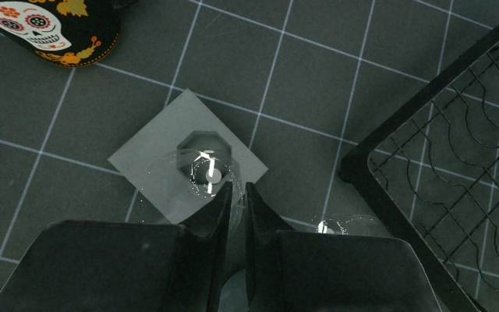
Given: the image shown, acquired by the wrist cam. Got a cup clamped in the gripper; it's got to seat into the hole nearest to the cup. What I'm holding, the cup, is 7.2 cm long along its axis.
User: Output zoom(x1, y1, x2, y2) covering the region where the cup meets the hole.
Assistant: zoom(130, 100, 270, 240)
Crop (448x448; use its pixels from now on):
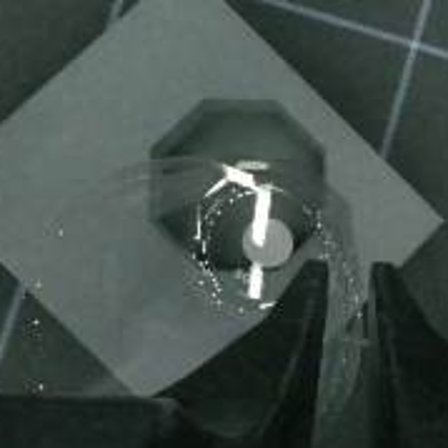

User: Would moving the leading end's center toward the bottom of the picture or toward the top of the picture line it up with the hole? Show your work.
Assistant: Leading end at (273, 237), hole at (239, 184)
Gap along the axis ≈ 12.0 mm
Pushed straight in, it lands at (274, 238)
Its miss has a component of 53.0 px toward the bottom of the picture
Scale that way ≈ 3.38 px/mm
Offset = 53.0 / 3.38 = 15.7 mm
=> Up

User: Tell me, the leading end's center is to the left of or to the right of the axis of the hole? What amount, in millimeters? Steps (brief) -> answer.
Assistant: Leading end at (273, 237), hole at (239, 184)
Gap along the axis ≈ 12.0 mm
Pushed straight in, it lands at (274, 238)
Its miss has a component of 36.1 px right
Scale that way ≈ 3.45 px/mm
Offset = 36.1 / 3.45 = 10.5 mm
=> Right, 10.5 mm

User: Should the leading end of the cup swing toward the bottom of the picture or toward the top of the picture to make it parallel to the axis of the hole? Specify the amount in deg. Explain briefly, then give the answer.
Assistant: Leading end at (273, 237)
50 mm back along its center line: (222, 292)
If it were straight, that would be at (267, 233)
The difference has a component of 59.2 px toward the bottom of the picture
At about 4.71 px/mm, that's 59.2 / 4.71 = 12.6 mm
Its top leans asin(12.6 / 50) = 15° that way, so its leading end points toward the top of the picture
=> Down, 15°

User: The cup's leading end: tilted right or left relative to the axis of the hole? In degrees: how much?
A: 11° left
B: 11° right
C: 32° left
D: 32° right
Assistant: B

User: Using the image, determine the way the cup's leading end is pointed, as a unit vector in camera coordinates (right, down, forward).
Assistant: [0.07, -0.16, 0.98]

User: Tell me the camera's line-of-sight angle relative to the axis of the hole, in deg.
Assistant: 6°

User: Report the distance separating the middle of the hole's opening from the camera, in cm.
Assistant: 22.5 cm

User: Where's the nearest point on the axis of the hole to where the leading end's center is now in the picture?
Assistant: (236, 181)
